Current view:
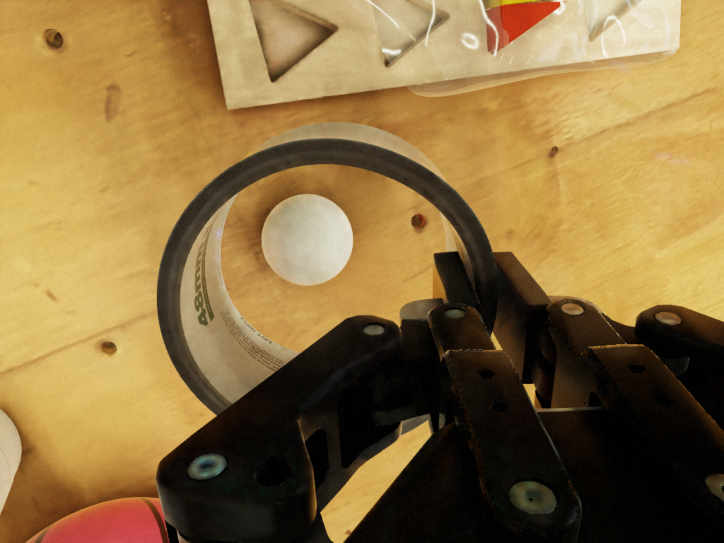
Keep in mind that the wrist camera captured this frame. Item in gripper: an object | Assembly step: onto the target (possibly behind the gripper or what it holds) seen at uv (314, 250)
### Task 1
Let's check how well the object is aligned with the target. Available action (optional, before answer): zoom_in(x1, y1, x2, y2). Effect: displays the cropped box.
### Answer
zoom_in(150, 80, 520, 450)
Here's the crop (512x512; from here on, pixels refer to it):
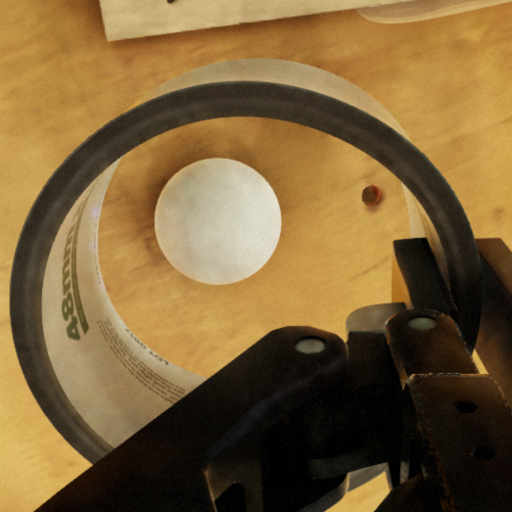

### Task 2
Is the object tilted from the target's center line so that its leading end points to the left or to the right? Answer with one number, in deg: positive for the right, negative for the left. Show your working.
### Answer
Leading end at [251, 241]
30 mm back along its center line: [245, 282]
If it were straight, that would be at [275, 273]
The difference has a component of 30.2 px to the left
At about 4.59 px/mm, that's 30.2 / 4.59 = 6.6 mm
Its tail end leans asin(6.6 / 30) = 13° that way, so its leading end points to the right
=> 13

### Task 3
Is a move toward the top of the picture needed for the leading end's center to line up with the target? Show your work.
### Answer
Leading end at [251, 241], target at [227, 235]
Gap along the axis ≈ 35.3 mm
Pushed straight on, it lands at [230, 212]
Its miss has a component of 22.4 px toward the top of the picture
Scale that way ≈ 3.34 px/mm
Offset = 22.4 / 3.34 = 6.7 mm
=> no

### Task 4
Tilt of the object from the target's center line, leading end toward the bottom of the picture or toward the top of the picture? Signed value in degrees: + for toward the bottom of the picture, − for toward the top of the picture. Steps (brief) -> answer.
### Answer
Leading end at [251, 241]
30 mm back along its center line: [245, 282]
If it were straight, that would be at [275, 273]
The difference has a component of 7.8 px toward the bottom of the picture
At about 4.47 px/mm, that's 7.8 / 4.47 = 1.7 mm
Its tail end leans asin(1.7 / 30) = 3° that way, so its leading end points toward the top of the picture
=> -3
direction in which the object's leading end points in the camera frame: [-0.01, -0.32, 0.95]
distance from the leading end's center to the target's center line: 6.8 mm
